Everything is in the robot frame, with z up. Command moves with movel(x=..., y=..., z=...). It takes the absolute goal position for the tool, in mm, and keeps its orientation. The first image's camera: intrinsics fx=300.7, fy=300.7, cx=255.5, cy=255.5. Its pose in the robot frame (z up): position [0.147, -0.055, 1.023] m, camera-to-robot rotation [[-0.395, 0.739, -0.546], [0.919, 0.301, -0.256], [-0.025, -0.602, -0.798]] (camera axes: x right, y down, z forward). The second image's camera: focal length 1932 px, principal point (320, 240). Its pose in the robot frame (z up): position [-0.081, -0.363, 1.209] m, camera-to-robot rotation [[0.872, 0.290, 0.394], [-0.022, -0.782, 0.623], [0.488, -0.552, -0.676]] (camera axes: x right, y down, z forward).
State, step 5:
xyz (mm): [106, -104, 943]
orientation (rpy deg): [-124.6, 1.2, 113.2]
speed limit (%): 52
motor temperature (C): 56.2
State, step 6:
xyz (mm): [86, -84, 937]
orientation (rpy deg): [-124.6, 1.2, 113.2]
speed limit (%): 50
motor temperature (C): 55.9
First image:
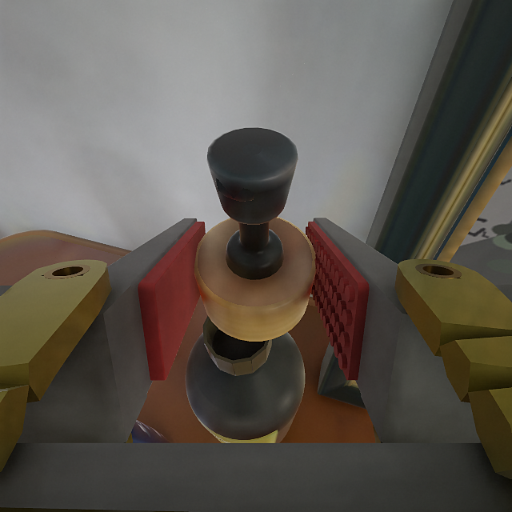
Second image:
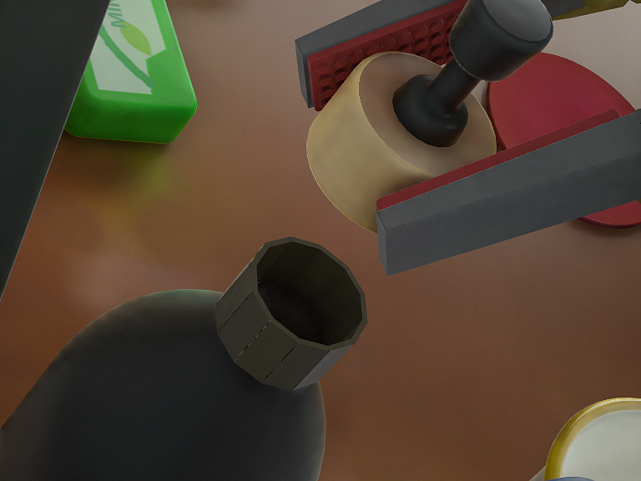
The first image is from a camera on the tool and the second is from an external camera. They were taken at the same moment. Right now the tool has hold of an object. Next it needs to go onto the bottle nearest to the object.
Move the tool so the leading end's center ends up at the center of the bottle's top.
movel(x=88, y=-93, z=902)
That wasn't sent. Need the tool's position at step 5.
[106, -104, 943]
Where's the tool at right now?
[86, -84, 937]
